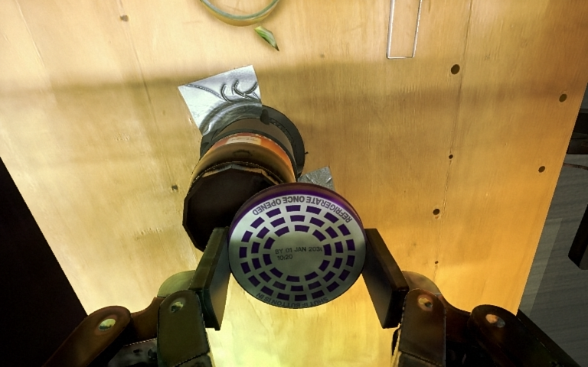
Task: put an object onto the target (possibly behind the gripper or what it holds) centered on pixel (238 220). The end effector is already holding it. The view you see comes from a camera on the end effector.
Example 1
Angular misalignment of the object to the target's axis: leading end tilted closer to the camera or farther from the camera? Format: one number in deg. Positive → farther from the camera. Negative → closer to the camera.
-0.4

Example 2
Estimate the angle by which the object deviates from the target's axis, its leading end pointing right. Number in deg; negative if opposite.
4.2

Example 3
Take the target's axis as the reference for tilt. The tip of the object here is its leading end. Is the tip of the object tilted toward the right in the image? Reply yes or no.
yes

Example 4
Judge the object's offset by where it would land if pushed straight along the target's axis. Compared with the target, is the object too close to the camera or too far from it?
Too far

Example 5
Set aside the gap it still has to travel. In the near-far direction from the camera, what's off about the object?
It's too far from the camera.

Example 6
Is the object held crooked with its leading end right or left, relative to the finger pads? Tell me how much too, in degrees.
0.2° right
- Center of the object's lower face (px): (296, 244)
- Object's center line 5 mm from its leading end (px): (297, 251)
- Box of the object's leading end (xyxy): [228, 181, 364, 296]
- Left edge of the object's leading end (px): (228, 242)
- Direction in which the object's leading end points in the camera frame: [-0.02, -0.37, 0.93]
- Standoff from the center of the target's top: 20 mm
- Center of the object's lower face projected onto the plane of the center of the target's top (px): (293, 223)
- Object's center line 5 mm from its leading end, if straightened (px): (297, 251)
